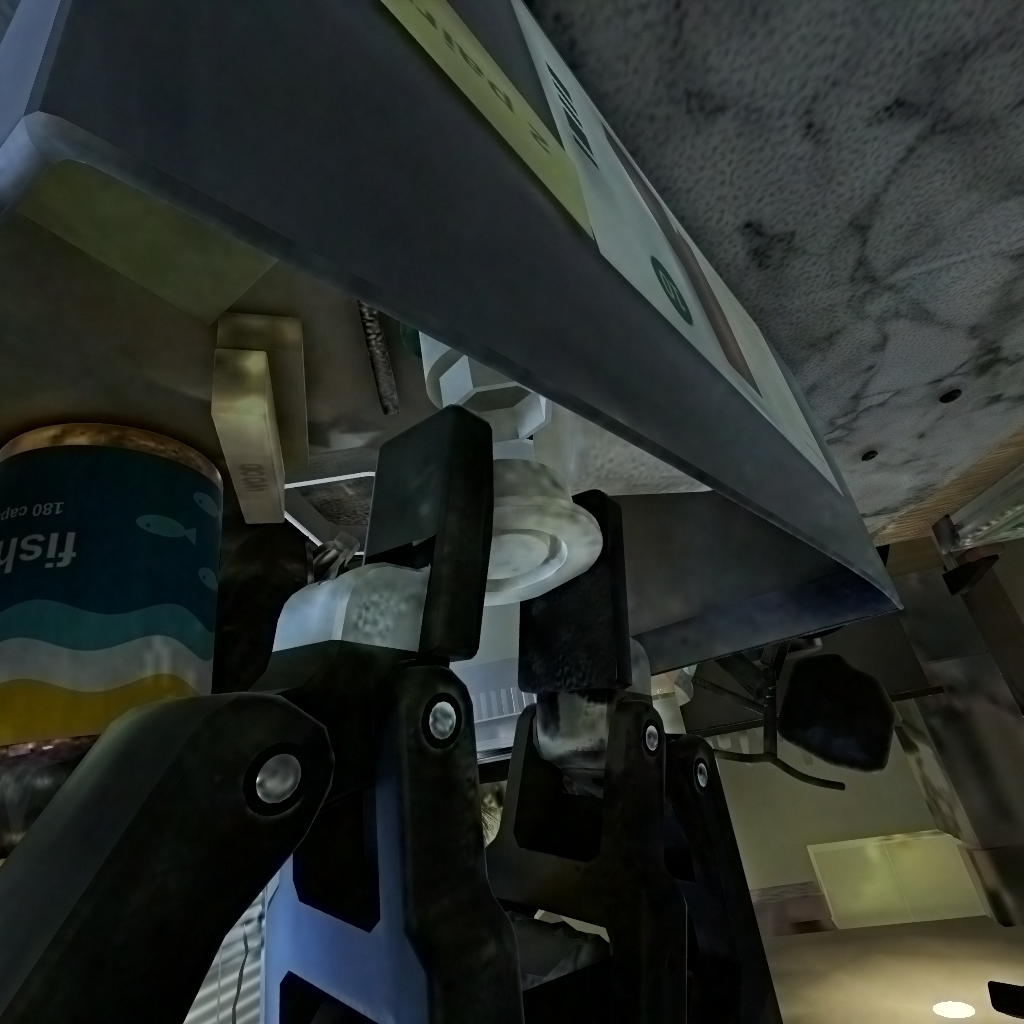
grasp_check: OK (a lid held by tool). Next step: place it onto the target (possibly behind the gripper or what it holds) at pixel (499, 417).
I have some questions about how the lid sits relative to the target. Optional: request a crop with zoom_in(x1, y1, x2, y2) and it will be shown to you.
zoom_in(320, 340, 650, 670)
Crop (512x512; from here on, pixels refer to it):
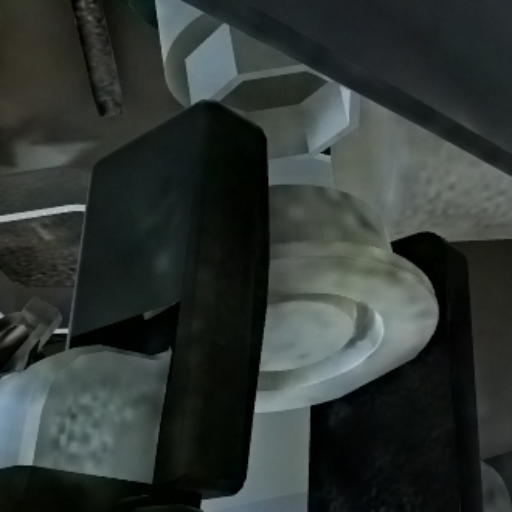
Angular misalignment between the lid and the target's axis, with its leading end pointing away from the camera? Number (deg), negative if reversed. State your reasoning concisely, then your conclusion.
Leading end at (271, 258)
10 mm back along its center line: (284, 329)
If it were straight, that would be at (284, 335)
The difference has a component of 4.5 px closer to the camera
At about 3.02 px/mm, that's 4.5 / 3.02 = 1.5 mm
Its rear end leans asin(1.5 / 10) = 9° that way, so its leading end points farther from the camera
Answer: 9
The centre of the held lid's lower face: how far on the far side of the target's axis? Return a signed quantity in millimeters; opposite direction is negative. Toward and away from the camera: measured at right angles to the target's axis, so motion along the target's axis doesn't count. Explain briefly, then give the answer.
Leading end at (271, 258), target at (279, 119)
Gap along the axis ≈ 19.8 mm
Pushed straight on, it lands at (248, 121)
Its miss has a component of 3.6 px closer to the camera
Scale that way ≈ 4.37 px/mm
Offset = 3.6 / 4.37 = 0.8 mm
Answer: -0.8
